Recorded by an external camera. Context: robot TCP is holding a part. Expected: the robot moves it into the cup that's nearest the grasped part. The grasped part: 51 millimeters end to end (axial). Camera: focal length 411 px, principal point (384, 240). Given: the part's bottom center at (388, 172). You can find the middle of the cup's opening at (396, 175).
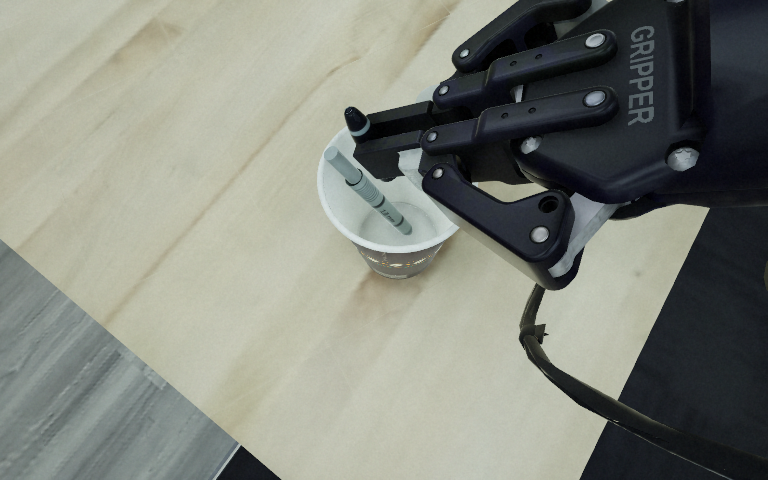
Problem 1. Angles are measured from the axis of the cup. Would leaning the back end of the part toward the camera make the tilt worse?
No

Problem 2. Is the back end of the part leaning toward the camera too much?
No

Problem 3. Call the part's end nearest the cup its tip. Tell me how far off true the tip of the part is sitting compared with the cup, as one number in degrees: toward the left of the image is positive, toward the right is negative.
-17°

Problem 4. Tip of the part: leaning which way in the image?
Right

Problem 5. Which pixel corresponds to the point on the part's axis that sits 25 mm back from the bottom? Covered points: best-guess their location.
(371, 145)

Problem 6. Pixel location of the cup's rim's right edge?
(472, 171)

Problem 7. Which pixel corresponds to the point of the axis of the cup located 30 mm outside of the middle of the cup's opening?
(395, 145)

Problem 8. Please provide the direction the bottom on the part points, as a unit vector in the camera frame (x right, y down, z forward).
[0.34, 0.38, 0.86]

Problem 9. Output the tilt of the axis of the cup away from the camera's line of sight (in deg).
28

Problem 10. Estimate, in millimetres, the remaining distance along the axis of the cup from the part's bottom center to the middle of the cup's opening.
4 mm

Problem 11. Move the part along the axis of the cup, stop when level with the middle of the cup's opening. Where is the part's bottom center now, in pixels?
(388, 175)

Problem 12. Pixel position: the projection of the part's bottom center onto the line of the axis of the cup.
(396, 172)
